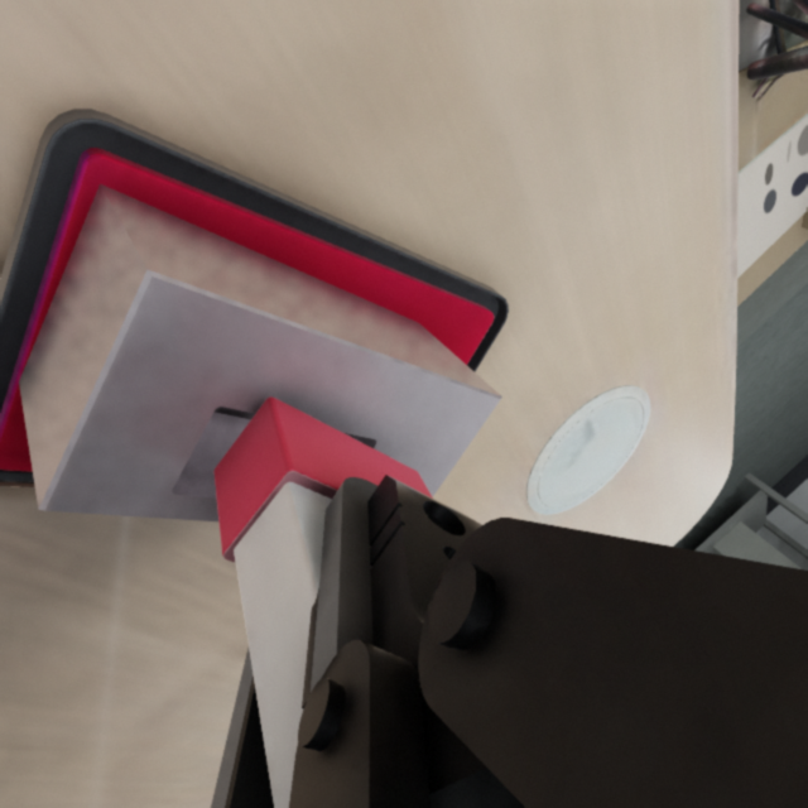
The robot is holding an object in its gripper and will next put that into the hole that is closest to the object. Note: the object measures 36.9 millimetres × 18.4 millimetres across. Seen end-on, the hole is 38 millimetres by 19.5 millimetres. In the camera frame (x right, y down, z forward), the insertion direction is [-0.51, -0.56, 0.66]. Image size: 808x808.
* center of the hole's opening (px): [283, 464]
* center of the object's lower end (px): [323, 472]
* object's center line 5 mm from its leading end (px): [328, 487]
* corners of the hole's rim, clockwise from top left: [217, 405], [378, 440], [334, 509], [170, 494]
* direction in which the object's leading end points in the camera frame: [-0.32, -0.50, 0.81]
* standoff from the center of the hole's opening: 6 mm
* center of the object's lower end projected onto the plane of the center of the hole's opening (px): [310, 453]
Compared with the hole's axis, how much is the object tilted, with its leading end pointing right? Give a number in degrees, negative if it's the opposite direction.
9
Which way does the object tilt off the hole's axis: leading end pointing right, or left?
right
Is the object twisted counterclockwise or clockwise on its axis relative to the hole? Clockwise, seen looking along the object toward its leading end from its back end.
clockwise
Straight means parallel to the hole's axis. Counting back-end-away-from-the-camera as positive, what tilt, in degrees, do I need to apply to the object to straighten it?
11 degrees
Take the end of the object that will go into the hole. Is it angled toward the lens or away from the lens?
Away from the lens
